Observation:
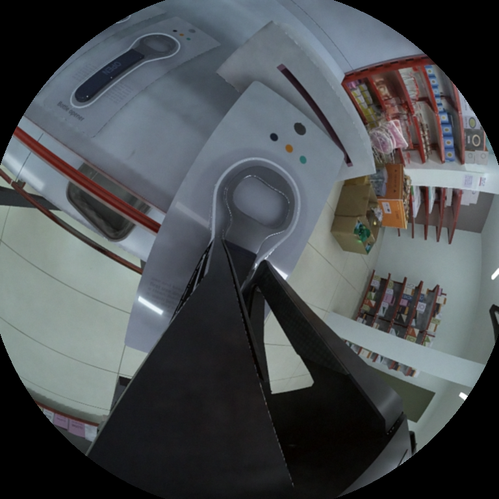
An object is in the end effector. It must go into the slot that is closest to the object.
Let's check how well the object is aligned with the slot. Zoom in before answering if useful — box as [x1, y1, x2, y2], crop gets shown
[180, 0, 480, 300]
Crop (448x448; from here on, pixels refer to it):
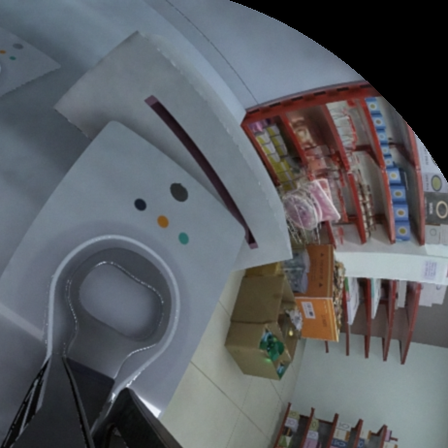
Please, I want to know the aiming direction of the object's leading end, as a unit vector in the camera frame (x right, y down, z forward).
[0.45, -0.89, -0.05]
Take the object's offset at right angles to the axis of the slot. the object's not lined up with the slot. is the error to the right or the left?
to the left
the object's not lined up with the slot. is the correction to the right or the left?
to the right
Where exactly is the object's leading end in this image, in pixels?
[188, 174]
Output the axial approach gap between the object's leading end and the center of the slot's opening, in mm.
5.0
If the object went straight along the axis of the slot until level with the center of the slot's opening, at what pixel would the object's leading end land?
[190, 169]
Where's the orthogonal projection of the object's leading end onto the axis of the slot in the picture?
[212, 182]
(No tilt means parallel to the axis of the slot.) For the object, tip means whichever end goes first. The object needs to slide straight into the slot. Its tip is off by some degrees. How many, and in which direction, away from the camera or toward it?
20 degrees, toward the camera.
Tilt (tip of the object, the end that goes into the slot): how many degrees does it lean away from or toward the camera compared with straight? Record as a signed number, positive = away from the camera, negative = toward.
-20°
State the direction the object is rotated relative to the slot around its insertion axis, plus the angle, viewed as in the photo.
counterclockwise, 11°
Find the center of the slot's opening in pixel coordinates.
[213, 177]
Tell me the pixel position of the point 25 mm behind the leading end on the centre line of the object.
[164, 218]
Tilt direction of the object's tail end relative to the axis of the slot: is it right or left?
left
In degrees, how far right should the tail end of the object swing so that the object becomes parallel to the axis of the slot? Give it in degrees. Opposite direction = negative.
9
